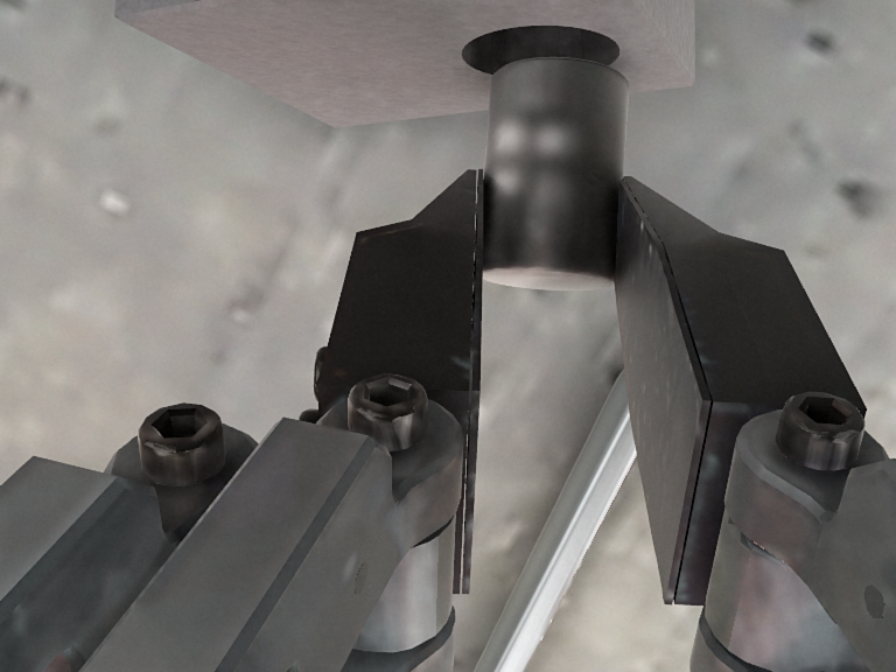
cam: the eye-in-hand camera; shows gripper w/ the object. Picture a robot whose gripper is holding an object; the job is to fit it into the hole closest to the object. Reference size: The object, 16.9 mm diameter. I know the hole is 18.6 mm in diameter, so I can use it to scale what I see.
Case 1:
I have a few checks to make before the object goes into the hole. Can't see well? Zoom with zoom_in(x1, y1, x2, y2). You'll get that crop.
zoom_in(290, 0, 710, 420)
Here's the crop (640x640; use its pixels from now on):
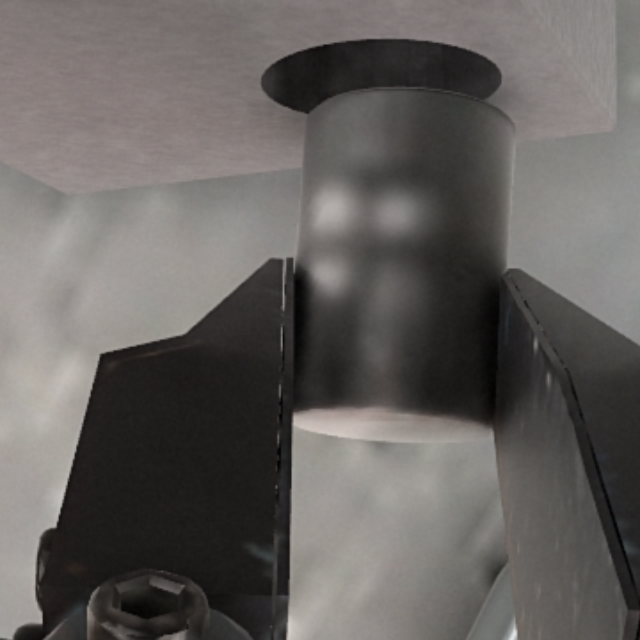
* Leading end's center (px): (410, 121)

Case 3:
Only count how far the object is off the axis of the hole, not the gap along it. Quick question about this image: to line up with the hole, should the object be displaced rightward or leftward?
It should be displaced leftward.

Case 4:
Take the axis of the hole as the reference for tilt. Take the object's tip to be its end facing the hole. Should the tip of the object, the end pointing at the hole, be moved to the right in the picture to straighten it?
No

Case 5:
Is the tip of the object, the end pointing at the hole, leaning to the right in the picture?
Yes
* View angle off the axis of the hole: 71°
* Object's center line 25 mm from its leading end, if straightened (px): (409, 427)
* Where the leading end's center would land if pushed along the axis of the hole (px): (410, 106)

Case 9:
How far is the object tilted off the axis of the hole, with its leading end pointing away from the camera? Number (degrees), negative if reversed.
1

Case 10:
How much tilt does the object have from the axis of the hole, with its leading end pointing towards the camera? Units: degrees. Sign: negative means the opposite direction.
-1
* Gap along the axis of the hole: 1.2 mm
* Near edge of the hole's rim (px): (379, 38)
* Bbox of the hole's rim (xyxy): [260, 38, 501, 121]

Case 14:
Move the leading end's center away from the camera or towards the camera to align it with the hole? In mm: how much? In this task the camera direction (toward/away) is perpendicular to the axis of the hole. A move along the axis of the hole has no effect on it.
Towards, 5.6 mm

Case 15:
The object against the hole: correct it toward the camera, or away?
toward the camera
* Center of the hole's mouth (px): (380, 83)
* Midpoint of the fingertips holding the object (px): (389, 293)
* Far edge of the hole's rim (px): (381, 121)
